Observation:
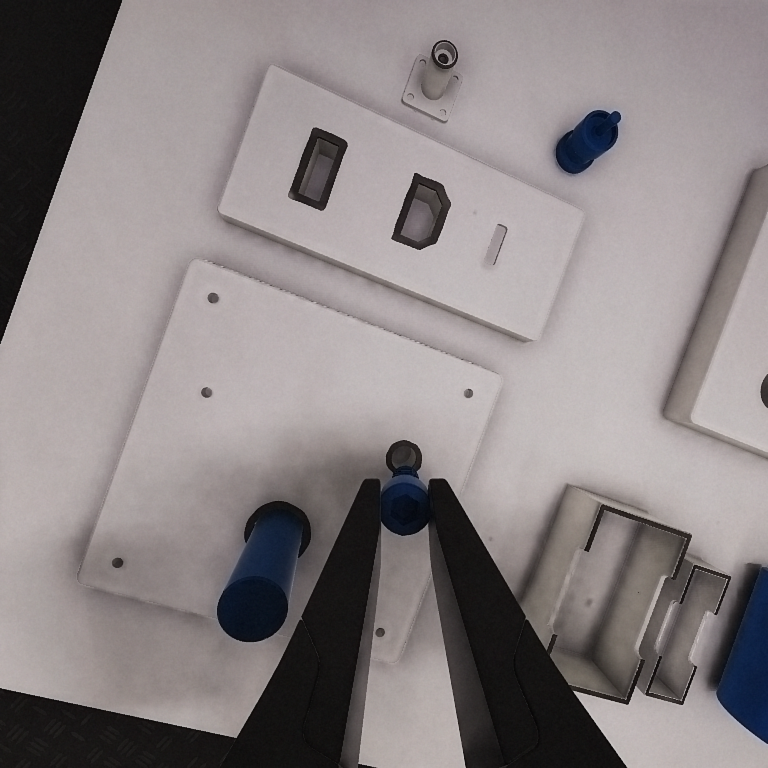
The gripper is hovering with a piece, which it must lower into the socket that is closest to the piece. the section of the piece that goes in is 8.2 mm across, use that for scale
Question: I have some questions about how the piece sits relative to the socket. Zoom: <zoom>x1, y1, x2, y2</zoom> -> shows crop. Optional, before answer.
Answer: <zoom>370, 420, 470, 520</zoom>
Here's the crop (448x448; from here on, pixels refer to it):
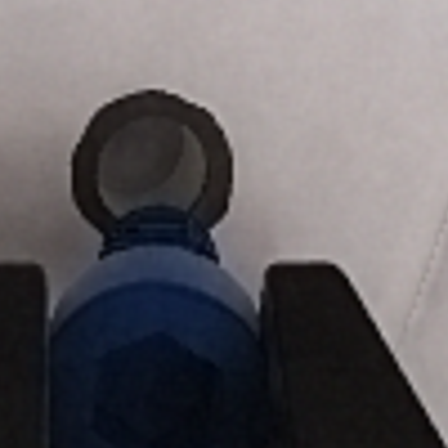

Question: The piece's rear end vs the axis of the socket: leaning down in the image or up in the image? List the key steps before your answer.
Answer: Leading end at (158, 261)
20 mm back along its center line: (156, 353)
If it were straight, that would be at (222, 365)
The difference has a component of 12.9 px up in the image
At about 16.84 px/mm, that's 12.9 / 16.84 = 0.8 mm
Its rear end leans asin(0.8 / 20) = 2° that way, so its leading end points down in the image
Answer: up

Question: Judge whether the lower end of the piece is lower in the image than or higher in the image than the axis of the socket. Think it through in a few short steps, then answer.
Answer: Leading end at (158, 261), socket at (152, 173)
Gap along the axis ≈ 12.9 mm
Pushed straight in, it lands at (127, 210)
Its miss has a component of 36.4 px down in the image
Scale that way ≈ 12.74 px/mm
Offset = 36.4 / 12.74 = 2.9 mm
Answer: lower

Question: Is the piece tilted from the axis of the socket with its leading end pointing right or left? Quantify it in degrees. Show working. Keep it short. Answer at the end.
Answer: Leading end at (158, 261)
20 mm back along its center line: (156, 353)
If it were straight, that would be at (222, 365)
The difference has a component of 64.7 px left
At about 16.89 px/mm, that's 64.7 / 16.89 = 3.8 mm
Its rear end leans asin(3.8 / 20) = 11° that way, so its leading end points right
Answer: 11° right
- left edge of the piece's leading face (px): (98, 260)
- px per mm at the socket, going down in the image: 12.7
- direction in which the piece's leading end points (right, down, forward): [0.06, -0.02, 1.00]
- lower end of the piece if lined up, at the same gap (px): (186, 219)
